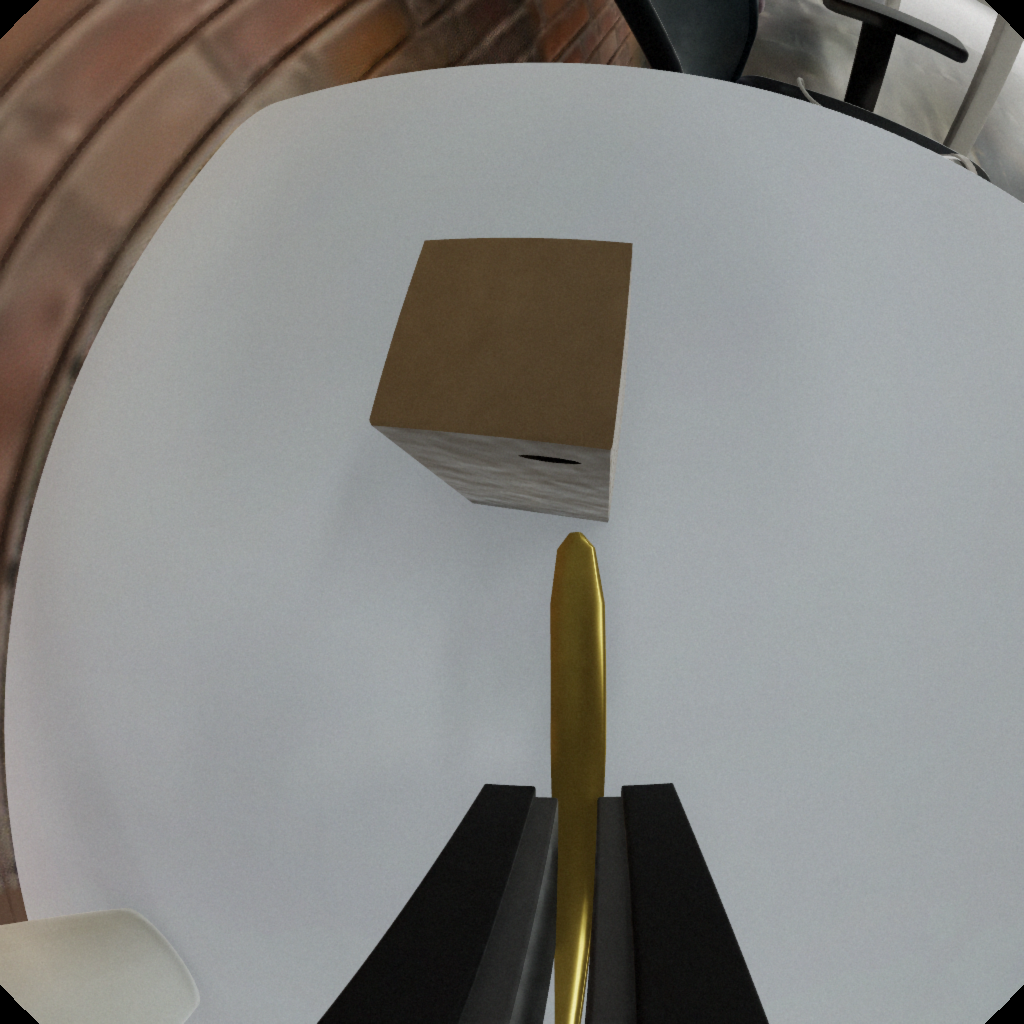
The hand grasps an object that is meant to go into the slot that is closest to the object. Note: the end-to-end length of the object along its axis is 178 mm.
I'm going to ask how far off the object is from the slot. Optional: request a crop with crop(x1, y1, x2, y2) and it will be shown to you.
crop(360, 430, 760, 830)
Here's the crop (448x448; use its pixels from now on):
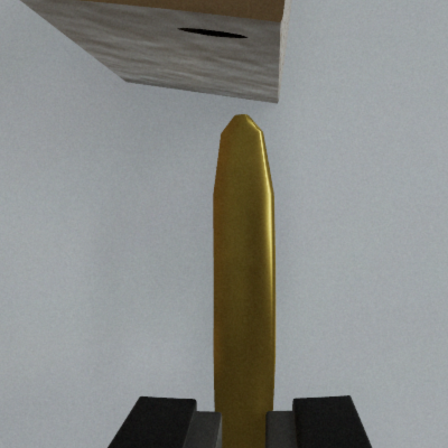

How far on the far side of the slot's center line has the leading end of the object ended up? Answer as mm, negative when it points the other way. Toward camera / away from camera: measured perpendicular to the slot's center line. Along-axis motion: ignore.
5.7

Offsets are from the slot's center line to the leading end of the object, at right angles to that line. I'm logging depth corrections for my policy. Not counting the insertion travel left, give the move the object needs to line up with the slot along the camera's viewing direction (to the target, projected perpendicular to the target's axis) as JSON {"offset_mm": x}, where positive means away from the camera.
{"offset_mm": -5.7}

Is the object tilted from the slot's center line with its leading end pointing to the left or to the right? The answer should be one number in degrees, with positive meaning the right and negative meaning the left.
-11

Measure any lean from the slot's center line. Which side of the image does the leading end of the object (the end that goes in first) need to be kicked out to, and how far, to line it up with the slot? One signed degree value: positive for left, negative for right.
-11°

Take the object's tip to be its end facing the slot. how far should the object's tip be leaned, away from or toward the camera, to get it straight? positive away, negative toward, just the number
-2°

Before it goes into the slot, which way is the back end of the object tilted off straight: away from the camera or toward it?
The back end is tilted 2° toward the camera.
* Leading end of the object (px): (241, 115)
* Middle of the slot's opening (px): (212, 33)
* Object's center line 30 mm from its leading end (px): (244, 376)
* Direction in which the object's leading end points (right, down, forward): [-0.01, -0.98, 0.21]
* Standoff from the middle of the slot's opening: 7.4 mm
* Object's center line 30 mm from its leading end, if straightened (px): (195, 370)
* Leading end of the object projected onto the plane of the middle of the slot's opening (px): (250, 52)
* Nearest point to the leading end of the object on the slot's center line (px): (201, 101)
